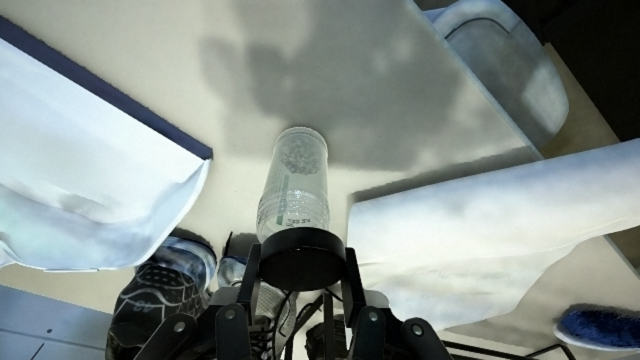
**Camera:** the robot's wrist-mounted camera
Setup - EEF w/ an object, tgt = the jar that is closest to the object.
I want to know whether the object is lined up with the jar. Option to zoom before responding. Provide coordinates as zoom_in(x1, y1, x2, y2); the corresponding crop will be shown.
zoom_in(240, 140, 420, 320)
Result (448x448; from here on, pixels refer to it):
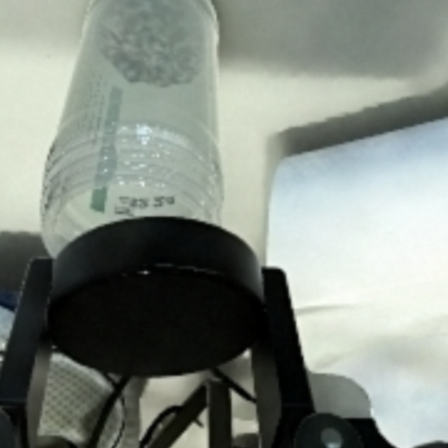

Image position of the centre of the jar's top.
[128, 240]

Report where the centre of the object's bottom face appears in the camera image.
[156, 279]

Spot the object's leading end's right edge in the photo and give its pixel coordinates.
[259, 280]

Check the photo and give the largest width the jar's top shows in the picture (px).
175 px

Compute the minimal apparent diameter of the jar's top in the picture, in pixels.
113 px

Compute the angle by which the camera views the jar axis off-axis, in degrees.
51.2°

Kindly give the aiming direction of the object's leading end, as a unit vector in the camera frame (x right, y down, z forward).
[-0.05, -0.68, 0.73]

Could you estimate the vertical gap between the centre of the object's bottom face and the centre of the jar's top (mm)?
9 mm

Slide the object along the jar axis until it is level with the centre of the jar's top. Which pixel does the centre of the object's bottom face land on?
[158, 250]

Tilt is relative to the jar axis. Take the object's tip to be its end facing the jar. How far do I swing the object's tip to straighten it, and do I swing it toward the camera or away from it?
4.0°, away from the camera

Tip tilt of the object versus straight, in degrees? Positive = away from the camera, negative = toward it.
-4.0°

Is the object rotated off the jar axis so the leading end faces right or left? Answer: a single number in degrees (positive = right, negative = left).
-3.4

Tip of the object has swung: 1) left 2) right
1

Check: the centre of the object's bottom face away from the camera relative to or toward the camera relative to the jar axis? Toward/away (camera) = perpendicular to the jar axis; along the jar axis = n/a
Away
